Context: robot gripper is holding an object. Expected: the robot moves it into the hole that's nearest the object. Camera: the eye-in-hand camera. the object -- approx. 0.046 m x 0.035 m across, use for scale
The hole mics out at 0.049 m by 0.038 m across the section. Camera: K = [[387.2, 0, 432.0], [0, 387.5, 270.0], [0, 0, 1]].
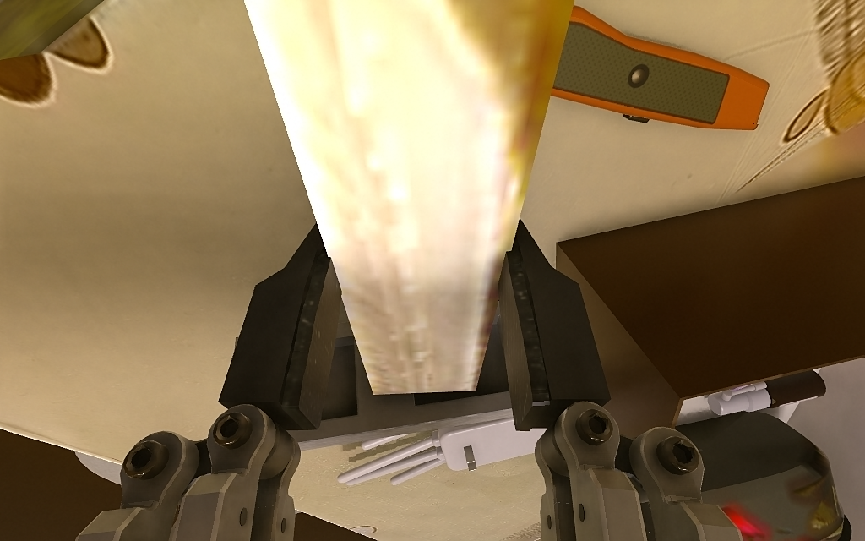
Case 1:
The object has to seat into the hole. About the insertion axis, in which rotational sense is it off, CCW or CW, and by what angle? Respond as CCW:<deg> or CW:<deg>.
CW:6
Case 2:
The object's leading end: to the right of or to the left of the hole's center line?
Left
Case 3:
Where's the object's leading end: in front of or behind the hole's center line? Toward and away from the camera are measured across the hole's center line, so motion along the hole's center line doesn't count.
In front
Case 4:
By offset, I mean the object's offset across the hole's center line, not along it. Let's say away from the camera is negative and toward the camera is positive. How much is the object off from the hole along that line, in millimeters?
+1.4 mm
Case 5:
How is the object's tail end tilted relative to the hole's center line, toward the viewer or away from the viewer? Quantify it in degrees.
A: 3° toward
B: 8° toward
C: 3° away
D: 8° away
D
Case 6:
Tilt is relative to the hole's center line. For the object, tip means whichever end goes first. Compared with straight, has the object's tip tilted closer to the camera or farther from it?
Closer to the camera.
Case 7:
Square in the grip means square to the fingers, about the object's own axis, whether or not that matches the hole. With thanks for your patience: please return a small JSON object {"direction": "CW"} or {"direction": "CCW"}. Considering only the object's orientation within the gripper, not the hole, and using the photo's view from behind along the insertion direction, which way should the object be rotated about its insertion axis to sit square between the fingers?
{"direction": "CW"}
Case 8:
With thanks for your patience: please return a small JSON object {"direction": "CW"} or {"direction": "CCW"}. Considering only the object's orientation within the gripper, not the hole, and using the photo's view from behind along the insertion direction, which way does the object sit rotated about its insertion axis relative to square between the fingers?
{"direction": "CCW"}
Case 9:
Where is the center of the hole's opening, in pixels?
[459, 357]
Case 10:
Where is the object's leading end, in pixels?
[423, 356]
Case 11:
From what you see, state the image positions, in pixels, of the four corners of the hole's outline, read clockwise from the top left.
[405, 328], [499, 314], [518, 389], [414, 405]
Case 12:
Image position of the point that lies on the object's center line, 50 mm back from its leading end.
[421, 298]
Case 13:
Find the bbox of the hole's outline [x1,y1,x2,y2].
[405, 314, 518, 405]
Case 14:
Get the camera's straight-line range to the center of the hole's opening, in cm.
19.3 cm
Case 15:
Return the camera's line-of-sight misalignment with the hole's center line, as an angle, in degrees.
17°
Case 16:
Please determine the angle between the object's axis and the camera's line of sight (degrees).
25°
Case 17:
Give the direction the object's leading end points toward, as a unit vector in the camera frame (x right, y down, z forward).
[0.00, 0.61, 0.79]
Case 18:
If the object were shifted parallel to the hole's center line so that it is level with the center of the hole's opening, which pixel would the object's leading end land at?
[423, 358]
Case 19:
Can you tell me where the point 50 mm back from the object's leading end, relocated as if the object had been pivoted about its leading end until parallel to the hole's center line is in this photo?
[419, 315]
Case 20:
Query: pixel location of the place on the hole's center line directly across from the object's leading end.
[460, 355]
